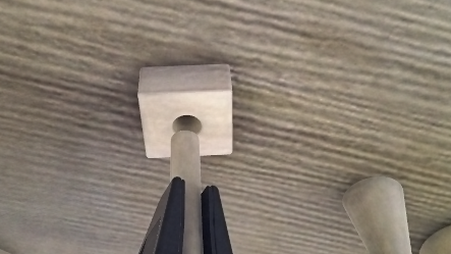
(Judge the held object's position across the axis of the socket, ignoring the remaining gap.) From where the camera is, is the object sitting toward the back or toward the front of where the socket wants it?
front
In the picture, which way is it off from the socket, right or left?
left
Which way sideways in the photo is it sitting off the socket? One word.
left
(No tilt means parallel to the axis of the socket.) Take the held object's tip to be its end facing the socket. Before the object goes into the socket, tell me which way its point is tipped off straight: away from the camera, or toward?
Toward
